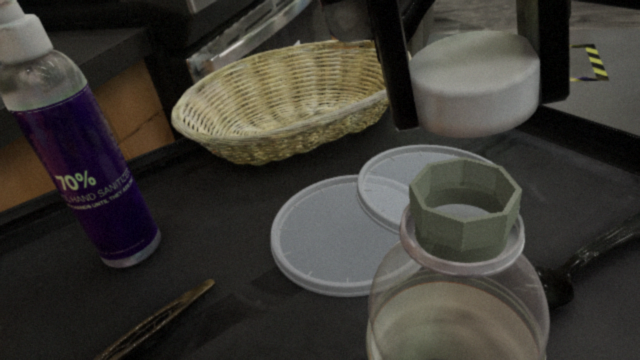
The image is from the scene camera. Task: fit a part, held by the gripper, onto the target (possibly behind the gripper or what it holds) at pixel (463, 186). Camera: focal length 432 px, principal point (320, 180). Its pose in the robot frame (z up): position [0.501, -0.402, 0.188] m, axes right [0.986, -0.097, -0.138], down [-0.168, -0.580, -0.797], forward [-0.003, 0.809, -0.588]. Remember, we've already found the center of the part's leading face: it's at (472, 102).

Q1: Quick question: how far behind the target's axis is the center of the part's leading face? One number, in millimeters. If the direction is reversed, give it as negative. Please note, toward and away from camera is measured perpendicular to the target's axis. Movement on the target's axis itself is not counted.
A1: 19.8
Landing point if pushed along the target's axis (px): (468, 147)

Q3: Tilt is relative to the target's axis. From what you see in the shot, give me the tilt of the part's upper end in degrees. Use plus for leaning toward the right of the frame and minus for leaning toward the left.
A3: -6°

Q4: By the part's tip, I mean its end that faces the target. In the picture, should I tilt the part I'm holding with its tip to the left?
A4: Yes

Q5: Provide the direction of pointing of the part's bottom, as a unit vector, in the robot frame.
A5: [0.13, 0.06, -0.99]

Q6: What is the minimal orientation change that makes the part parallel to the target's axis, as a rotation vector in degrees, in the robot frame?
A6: [-3, 8, 0]
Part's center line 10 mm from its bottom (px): (470, 71)
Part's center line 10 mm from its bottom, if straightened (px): (474, 69)
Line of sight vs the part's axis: 57°
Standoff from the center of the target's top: 15.2 mm

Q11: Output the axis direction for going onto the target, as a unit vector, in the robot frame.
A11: [0.00, 0.00, -1.00]

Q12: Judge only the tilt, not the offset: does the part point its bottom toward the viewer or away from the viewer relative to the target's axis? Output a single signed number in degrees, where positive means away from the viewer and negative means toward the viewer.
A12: 6

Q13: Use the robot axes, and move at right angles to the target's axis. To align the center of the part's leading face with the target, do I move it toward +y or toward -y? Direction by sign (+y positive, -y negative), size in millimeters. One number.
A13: -18.0
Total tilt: 8°
